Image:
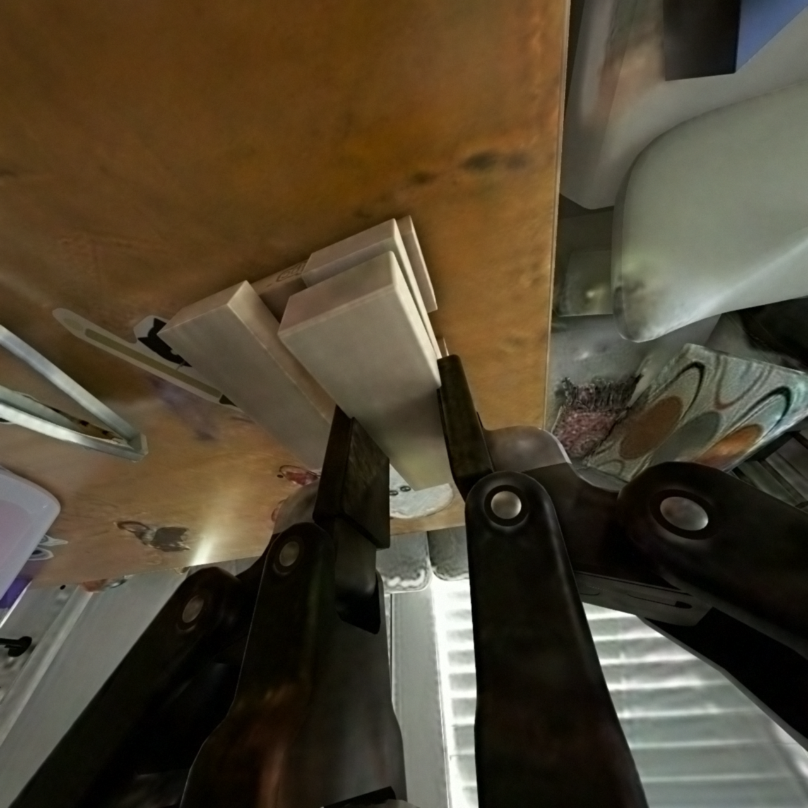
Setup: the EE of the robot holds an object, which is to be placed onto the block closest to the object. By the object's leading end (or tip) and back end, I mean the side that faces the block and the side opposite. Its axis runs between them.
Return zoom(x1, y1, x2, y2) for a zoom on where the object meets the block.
zoom(210, 140, 620, 550)
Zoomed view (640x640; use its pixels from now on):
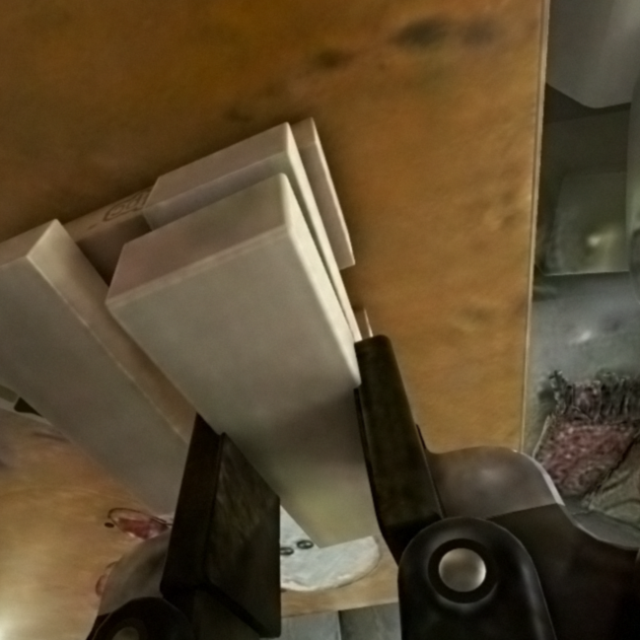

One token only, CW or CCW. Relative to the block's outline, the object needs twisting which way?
CW

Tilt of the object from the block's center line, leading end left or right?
left

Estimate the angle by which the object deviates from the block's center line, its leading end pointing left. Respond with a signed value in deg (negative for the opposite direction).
3

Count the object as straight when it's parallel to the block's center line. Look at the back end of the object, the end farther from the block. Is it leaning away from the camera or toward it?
Away

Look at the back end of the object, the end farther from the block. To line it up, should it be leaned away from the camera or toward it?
Toward it

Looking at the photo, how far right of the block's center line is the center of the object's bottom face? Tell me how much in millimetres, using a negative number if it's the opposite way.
0.6

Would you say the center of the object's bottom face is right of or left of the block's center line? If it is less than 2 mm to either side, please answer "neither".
neither

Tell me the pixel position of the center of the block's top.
(299, 364)

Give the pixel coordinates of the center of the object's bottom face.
(303, 386)

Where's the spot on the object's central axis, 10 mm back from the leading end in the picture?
(308, 427)

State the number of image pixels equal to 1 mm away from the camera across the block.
3.8

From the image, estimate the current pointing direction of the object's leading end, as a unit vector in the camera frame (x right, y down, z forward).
[-0.08, -0.75, 0.66]

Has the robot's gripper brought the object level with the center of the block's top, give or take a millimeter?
no

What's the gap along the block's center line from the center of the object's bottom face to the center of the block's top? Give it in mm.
7.2 mm

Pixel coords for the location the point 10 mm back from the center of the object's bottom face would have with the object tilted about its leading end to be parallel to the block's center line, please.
(305, 425)

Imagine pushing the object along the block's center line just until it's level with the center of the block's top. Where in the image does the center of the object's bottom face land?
(302, 362)
